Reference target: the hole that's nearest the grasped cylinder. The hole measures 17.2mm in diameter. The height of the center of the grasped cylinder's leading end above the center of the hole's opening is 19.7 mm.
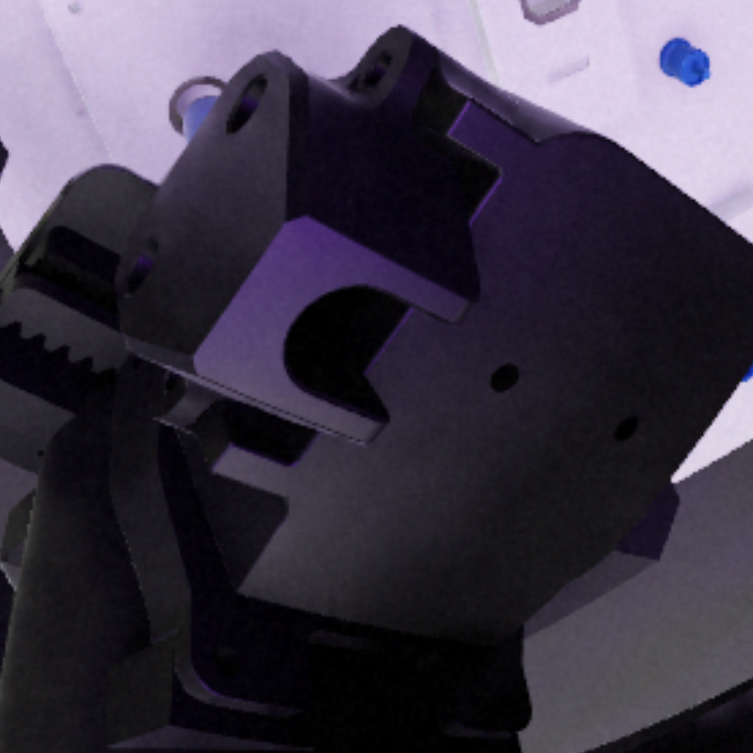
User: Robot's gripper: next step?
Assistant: Tilt the grasped cylinder's back end 3° to the left and 3° away from the viewer, pivoting on its leading end. Shift the grasped cylinder 1.5 mm to the left and 4.0 mm away from the viewer. Then guide it straight in.
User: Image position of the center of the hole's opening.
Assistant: x=203, y=110
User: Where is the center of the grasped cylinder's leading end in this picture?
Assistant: x=210, y=121
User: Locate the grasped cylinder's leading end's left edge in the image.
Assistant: x=182, y=126
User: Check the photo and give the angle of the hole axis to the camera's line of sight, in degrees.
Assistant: 22°
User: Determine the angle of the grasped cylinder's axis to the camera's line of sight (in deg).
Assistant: 20°
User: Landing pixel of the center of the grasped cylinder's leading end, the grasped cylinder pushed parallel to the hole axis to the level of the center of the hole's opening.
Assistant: x=206, y=97
